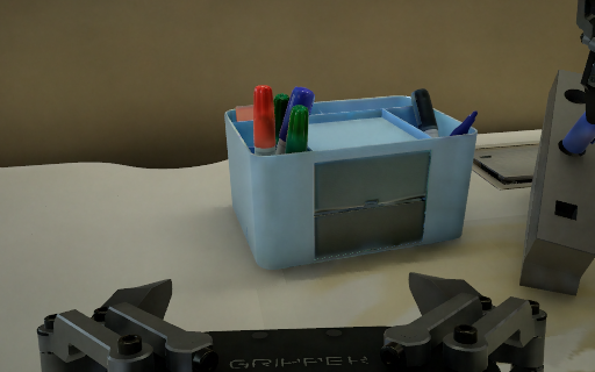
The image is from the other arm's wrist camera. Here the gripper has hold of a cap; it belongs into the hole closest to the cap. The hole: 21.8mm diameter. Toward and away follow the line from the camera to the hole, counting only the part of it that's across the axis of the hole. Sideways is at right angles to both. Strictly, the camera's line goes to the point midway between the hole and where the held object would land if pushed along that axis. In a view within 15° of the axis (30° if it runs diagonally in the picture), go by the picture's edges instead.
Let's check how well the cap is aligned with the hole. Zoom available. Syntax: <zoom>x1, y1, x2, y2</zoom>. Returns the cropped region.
<zoom>475, 80, 595, 200</zoom>
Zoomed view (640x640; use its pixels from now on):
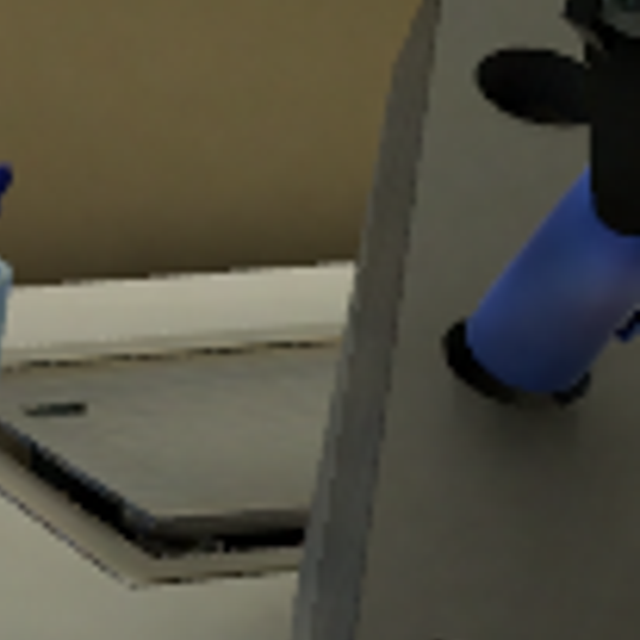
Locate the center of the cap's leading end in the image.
x=524, y=347
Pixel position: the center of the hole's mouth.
x=516, y=360
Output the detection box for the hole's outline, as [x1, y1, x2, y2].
[443, 312, 591, 409]
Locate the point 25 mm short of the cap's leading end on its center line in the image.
x=608, y=244
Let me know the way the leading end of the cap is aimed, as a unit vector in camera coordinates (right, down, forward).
[-0.05, 0.54, 0.84]
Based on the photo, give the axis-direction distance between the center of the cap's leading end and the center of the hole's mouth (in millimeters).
6 mm
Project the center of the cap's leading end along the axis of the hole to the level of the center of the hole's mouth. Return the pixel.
x=509, y=377
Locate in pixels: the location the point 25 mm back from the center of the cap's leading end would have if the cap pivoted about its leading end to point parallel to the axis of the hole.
x=586, y=224
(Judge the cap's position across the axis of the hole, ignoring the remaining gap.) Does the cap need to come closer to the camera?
No.
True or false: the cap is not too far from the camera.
True
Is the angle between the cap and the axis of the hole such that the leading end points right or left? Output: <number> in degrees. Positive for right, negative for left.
-9
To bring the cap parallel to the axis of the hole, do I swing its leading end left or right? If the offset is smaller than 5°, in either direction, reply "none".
Right
